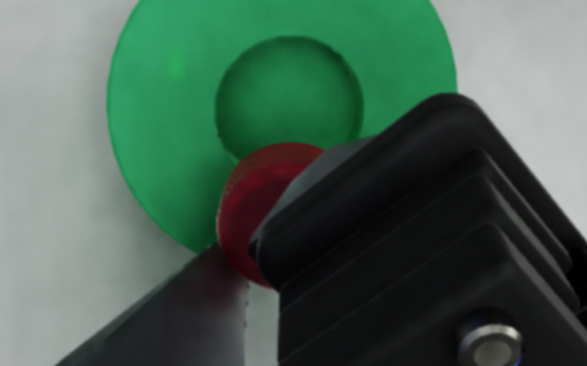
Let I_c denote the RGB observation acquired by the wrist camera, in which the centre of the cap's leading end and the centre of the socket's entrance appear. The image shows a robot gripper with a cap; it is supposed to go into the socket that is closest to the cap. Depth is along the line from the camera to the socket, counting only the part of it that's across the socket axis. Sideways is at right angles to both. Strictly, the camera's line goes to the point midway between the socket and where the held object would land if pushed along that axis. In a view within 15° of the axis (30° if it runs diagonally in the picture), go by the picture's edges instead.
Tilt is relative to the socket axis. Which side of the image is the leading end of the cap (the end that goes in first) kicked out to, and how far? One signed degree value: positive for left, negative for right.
-14°

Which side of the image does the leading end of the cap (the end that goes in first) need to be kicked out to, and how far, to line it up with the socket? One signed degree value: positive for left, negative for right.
14°

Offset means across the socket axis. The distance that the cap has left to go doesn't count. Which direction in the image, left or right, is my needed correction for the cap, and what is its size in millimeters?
Right, 10.1 mm

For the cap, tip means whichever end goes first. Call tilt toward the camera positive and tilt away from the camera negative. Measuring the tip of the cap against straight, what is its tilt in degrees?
+4°

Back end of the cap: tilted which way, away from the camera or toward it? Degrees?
Away from the camera, 4°

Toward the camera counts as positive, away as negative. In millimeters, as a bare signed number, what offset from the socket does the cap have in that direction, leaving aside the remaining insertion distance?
-16.5

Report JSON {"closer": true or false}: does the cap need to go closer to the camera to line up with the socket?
{"closer": true}

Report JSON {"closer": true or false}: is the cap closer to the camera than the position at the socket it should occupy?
{"closer": false}
